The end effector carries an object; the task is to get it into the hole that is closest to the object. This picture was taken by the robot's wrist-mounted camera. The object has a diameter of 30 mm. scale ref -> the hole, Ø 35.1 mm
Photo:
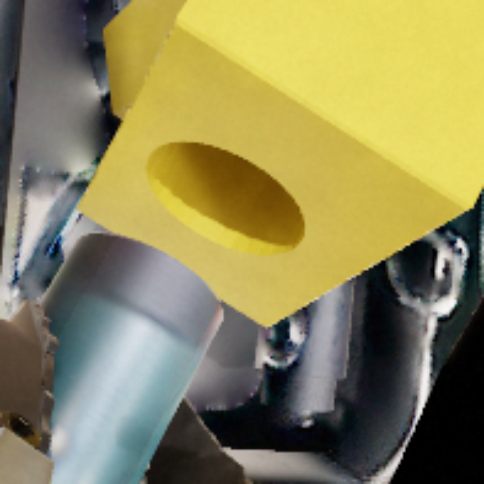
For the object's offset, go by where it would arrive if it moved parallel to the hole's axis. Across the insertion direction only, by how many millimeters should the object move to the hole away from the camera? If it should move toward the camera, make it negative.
+11 mm
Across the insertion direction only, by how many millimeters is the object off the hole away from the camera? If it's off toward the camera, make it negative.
-11 mm
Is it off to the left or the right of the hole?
left
